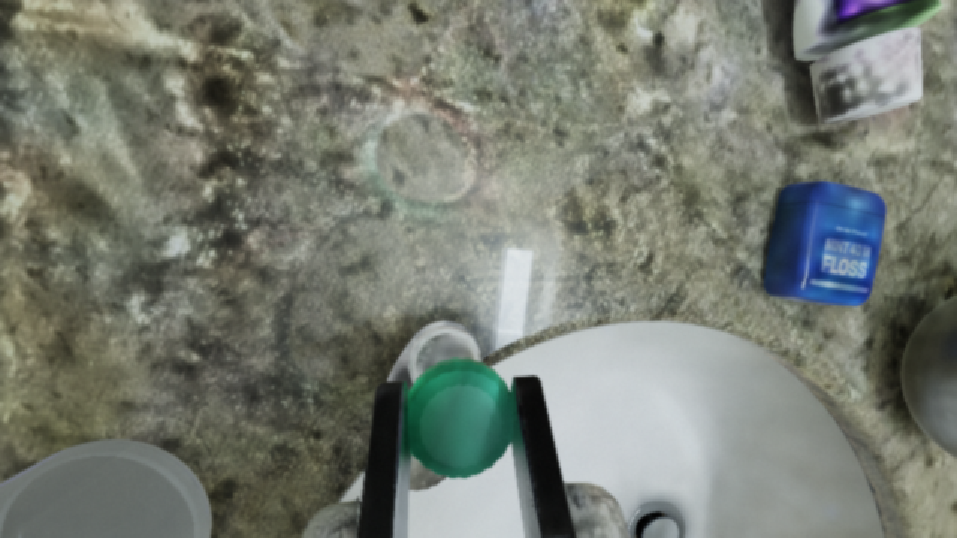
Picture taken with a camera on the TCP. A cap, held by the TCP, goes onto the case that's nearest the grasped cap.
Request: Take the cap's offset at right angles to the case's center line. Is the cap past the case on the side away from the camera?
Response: Yes

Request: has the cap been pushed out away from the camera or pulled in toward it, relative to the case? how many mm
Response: pushed out away from the camera, 4.9 mm

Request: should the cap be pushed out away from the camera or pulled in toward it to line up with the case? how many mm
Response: pulled in toward the camera, 4.9 mm
